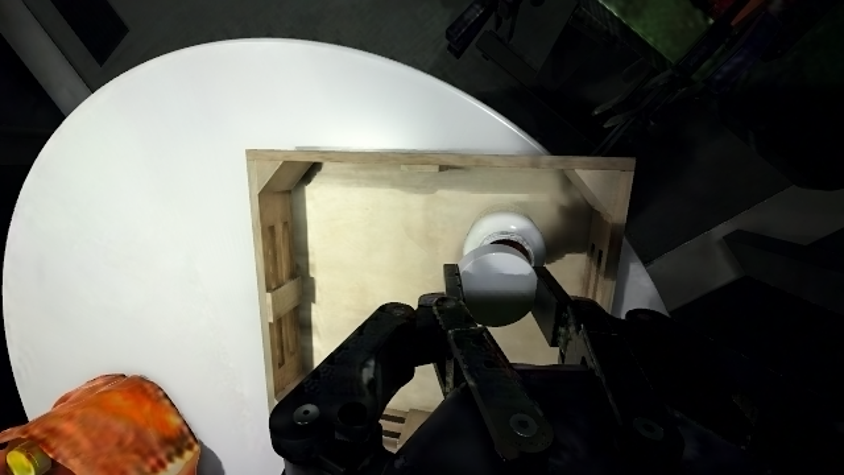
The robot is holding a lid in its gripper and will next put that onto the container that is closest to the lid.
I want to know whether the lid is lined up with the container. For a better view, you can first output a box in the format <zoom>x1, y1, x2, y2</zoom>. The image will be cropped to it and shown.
<zoom>420, 180, 560, 320</zoom>
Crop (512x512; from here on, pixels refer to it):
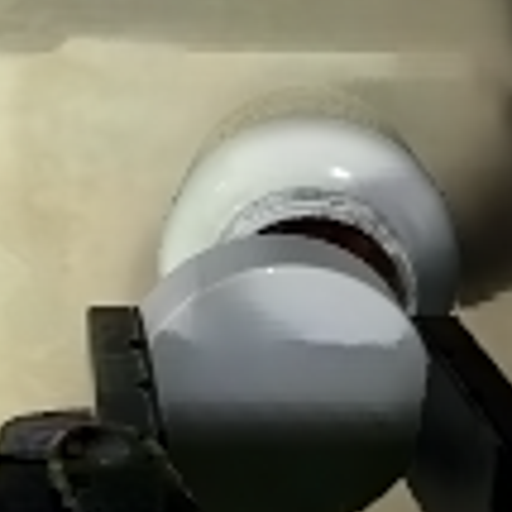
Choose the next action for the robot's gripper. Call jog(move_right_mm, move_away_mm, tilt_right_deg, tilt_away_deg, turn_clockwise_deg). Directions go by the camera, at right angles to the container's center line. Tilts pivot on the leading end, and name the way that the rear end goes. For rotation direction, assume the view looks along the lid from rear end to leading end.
jog(6.6, 3.8, -10, -7, 0)
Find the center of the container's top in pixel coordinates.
[308, 305]
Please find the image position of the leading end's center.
[266, 368]
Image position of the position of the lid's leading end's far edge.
[267, 493]
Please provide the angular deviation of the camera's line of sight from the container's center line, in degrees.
16.8 degrees
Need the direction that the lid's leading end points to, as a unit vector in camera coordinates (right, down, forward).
[0.02, -0.32, 0.95]
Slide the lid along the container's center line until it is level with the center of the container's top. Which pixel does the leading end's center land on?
[268, 284]
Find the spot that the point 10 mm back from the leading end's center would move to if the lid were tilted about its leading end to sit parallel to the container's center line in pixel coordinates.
[265, 394]
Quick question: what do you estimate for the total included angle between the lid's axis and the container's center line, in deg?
12.6 degrees
